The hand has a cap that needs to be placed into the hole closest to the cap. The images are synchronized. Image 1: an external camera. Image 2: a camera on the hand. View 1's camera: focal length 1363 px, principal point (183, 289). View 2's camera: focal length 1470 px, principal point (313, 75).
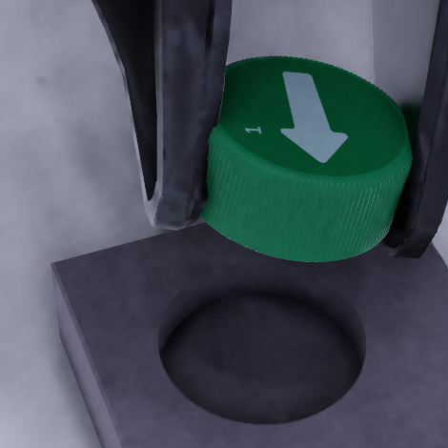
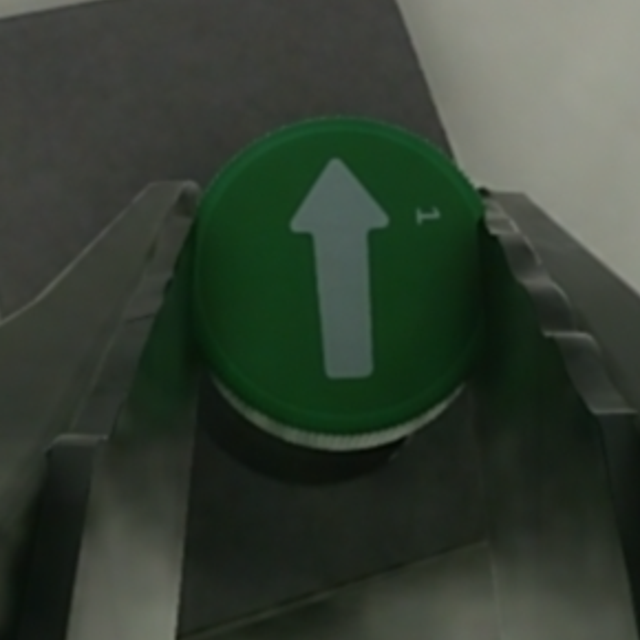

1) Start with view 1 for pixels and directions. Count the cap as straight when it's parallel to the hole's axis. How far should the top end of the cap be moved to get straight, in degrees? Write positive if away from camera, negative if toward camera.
-8°
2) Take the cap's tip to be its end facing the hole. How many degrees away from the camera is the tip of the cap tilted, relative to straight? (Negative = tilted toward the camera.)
-8°
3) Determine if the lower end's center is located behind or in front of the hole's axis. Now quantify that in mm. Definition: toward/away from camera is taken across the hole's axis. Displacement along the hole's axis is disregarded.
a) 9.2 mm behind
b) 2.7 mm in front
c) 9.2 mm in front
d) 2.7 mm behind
d
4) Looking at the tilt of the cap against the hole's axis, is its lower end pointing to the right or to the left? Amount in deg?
10° left
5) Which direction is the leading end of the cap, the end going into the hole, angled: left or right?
left
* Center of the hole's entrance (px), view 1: (261, 338)
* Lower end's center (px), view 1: (287, 189)
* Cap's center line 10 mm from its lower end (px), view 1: (304, 130)
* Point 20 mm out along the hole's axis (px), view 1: (266, 249)
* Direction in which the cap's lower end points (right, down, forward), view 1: [-0.17, 0.73, 0.66]
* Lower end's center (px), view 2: (339, 293)
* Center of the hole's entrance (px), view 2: (309, 346)
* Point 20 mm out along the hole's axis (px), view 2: (345, 297)
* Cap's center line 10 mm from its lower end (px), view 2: (341, 273)
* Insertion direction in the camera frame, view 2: [-0.19, 0.42, 0.89]
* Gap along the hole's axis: 29.3 mm
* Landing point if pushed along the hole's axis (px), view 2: (286, 366)
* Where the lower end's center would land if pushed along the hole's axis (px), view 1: (278, 325)
